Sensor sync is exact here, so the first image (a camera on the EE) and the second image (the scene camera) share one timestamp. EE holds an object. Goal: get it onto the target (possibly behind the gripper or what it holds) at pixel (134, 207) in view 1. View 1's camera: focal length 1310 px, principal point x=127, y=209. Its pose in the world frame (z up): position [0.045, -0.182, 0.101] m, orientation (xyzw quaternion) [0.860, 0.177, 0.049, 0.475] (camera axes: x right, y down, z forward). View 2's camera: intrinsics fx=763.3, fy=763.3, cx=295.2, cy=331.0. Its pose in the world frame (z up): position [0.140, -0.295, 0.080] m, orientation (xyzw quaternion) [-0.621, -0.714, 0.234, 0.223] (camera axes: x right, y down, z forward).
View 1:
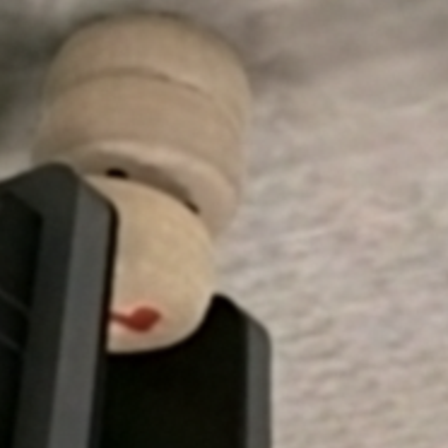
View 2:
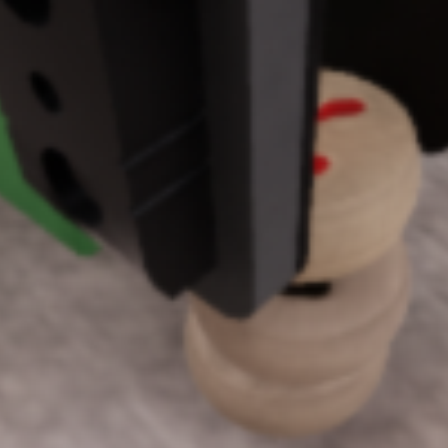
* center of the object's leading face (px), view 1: x=107, y=227
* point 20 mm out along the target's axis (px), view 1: x=118, y=367
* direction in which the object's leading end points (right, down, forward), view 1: [0.13, -0.85, 0.50]
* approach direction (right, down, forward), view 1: [0.08, -0.84, 0.54]
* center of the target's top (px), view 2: x=301, y=247
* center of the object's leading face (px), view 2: x=297, y=208
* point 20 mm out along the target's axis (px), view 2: x=308, y=85
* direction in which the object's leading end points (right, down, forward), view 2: [0.03, 0.64, 0.77]
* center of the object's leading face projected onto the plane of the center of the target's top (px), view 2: x=296, y=229
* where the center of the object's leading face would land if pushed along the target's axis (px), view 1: x=109, y=205
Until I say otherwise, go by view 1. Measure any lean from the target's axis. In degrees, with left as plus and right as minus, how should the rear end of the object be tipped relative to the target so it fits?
-2.8°
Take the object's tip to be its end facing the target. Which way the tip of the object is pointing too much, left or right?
It points too much to the right.
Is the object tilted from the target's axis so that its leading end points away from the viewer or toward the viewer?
toward
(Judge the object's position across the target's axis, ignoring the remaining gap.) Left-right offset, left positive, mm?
3 mm
